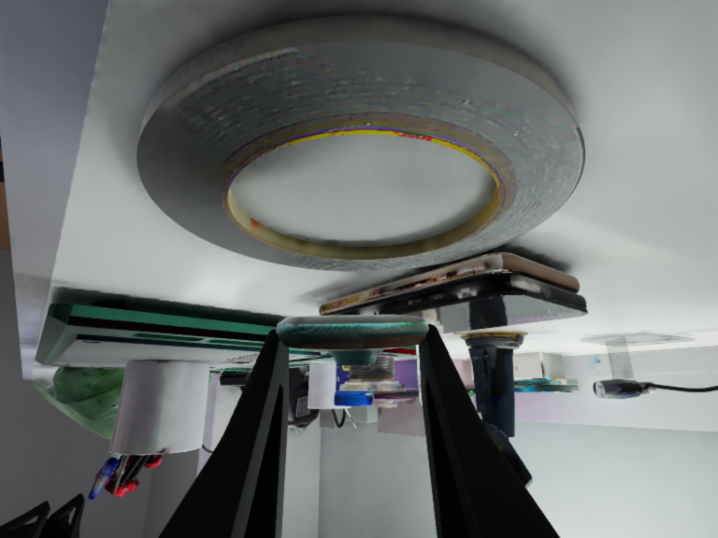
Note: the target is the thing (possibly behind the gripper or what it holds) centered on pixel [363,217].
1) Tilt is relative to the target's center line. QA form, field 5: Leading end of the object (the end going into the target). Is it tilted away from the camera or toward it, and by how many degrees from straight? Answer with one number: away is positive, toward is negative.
-11°
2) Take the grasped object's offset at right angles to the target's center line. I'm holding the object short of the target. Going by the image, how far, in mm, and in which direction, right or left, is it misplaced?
3 mm, left
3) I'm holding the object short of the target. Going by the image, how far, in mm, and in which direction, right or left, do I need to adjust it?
3 mm, right
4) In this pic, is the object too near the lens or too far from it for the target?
Too far
